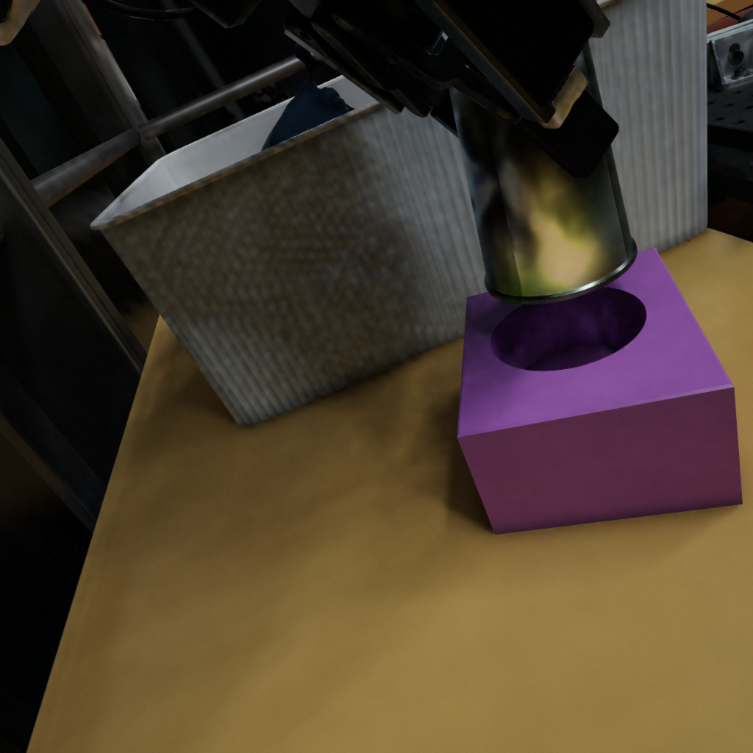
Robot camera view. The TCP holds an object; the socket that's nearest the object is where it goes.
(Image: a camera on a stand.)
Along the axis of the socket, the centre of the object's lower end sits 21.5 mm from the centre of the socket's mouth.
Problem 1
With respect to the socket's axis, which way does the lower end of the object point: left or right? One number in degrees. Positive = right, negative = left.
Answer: -1
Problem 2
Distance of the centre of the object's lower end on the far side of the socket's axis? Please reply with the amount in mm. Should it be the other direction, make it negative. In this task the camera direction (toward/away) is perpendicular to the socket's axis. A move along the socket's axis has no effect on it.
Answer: 18
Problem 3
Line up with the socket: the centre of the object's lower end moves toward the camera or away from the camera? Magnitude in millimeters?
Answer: 18 mm toward
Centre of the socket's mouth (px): (564, 325)
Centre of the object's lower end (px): (557, 264)
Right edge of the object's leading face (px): (635, 245)
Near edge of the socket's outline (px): (573, 367)
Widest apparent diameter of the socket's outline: 159 px
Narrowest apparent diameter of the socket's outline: 78 px
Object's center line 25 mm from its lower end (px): (546, 213)
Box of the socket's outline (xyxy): [490, 286, 646, 370]
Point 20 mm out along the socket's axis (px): (555, 287)
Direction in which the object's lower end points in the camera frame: [0.34, 0.79, 0.51]
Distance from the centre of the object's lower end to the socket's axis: 18 mm
